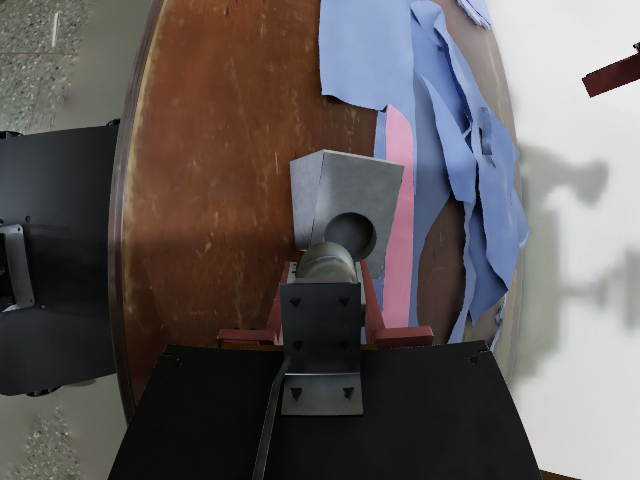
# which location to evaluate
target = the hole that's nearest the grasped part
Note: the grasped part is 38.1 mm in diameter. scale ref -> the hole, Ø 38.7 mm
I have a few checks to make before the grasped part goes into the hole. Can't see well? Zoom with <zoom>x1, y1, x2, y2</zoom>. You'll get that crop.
<zoom>240, 140, 430, 330</zoom>
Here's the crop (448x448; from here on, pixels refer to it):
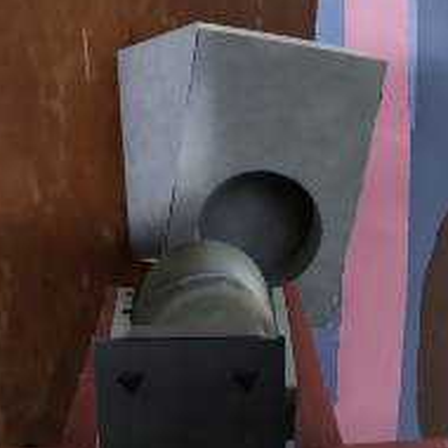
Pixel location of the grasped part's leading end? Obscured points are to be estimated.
x=204, y=300
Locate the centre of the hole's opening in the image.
x=259, y=232
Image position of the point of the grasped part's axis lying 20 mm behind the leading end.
x=203, y=321
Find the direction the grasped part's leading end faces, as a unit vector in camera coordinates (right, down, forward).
[0.03, -0.22, 0.98]
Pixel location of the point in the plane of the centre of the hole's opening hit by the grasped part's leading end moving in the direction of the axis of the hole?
x=204, y=290
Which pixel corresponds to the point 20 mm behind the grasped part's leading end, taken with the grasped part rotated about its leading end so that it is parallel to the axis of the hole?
x=205, y=329
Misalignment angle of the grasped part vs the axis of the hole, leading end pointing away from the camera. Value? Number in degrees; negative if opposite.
6
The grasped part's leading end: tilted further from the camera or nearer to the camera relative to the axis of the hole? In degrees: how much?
Further, 6°
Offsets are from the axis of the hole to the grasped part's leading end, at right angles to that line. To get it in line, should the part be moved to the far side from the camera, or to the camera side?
To the camera side, 16.7 mm.
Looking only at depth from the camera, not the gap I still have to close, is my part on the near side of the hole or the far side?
It's on the far side.
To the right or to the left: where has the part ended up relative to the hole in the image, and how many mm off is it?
To the left, 18.9 mm
